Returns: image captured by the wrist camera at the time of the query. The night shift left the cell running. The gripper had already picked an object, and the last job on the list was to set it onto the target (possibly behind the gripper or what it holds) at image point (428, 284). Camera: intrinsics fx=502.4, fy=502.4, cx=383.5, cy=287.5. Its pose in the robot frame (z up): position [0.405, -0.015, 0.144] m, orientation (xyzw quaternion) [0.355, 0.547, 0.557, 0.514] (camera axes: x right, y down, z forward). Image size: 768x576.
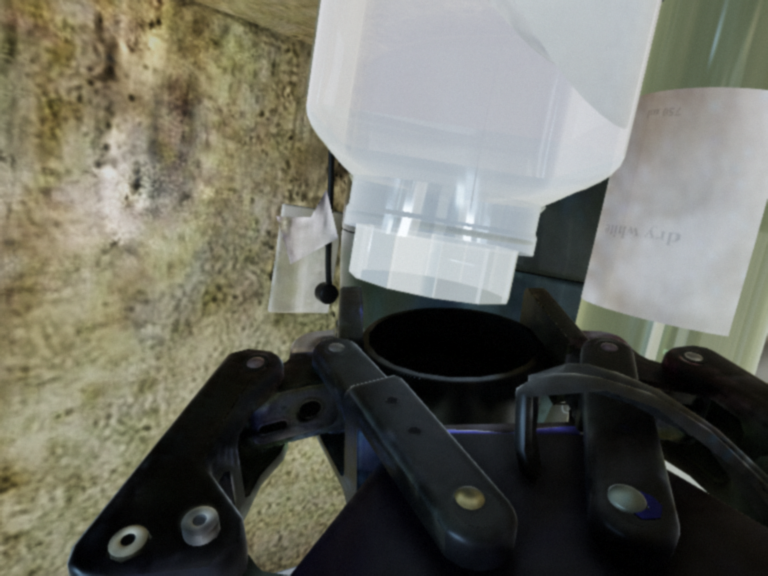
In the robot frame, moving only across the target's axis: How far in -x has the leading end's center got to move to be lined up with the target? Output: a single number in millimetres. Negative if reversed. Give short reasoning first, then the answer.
Move right ≈ -9.7 mm, along [-0.36, 0.93, 0.00]
Move away from the camera ≈ 0.4 mm, along [0.93, 0.36, 0.00]
x: -9.7 × -0.36 + 0.4 × 0.93 = 3.9 mm
Answer: -3.9

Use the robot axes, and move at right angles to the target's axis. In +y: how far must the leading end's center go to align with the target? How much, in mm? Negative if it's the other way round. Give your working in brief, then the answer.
Move right ≈ -9.7 mm, along [-0.36, 0.93, 0.00]
Move away from the camera ≈ 0.4 mm, along [0.93, 0.36, 0.00]
y: -9.7 × 0.93 + 0.4 × 0.36 = -8.9 mm
Answer: -8.9

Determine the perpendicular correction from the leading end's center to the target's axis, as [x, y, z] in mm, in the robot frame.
[3.9, -8.9, 0.0]

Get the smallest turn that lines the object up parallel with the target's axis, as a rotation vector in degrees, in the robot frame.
[11, -7, 0]

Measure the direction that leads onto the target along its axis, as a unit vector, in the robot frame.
[0.00, 0.00, -1.00]

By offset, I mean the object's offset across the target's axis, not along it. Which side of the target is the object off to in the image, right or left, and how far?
Right, 9.7 mm

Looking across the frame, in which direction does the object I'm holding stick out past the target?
To the right.

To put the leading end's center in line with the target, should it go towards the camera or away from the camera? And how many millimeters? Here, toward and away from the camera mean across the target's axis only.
Unclear from this view: probably between 4.0 mm towards and 6.0 mm away. A closer look or another angle would help.

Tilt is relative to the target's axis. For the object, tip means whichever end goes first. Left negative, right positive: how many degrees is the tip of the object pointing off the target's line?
-8°

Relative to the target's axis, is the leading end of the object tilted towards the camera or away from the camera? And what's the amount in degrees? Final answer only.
10° towards

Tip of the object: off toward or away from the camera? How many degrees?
Toward, 10°

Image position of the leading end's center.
x=451, y=338

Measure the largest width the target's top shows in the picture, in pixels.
162

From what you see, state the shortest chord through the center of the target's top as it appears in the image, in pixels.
21

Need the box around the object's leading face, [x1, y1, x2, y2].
[361, 307, 545, 381]

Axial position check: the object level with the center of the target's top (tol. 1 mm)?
no

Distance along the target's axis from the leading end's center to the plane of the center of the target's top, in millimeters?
14.7 mm

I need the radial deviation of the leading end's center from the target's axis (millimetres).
9.7
